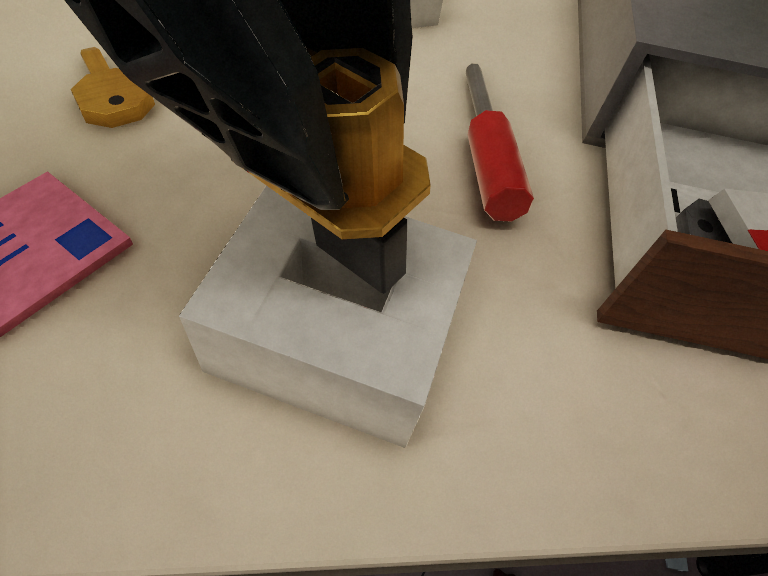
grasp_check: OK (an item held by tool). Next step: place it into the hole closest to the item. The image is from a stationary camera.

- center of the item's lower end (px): (360, 259)
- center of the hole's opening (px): (340, 274)
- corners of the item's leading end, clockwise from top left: (314, 245), (339, 224), (408, 273), (383, 297)
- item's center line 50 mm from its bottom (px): (346, 110)
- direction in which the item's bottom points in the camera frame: [0.02, 0.54, 0.84]
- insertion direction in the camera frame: [-0.10, 0.55, 0.83]
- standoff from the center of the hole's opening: 3.2 mm
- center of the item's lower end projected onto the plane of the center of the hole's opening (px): (359, 265)
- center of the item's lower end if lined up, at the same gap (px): (340, 267)
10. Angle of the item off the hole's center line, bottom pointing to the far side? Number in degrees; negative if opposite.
1
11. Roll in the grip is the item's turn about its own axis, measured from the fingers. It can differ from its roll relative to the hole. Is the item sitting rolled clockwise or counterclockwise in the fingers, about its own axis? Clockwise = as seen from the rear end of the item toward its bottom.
clockwise
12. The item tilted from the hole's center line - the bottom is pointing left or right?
right
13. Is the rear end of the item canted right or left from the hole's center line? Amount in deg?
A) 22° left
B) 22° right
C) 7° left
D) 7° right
C
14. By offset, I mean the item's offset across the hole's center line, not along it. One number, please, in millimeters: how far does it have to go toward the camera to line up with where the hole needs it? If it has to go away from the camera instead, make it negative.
+3.5 mm
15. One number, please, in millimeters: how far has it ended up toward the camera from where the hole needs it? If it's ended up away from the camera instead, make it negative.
-3.5 mm
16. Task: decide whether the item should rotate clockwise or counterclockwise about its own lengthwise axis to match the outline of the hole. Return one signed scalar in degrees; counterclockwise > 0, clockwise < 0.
22
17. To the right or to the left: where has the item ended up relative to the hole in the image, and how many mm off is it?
To the right, 5.2 mm
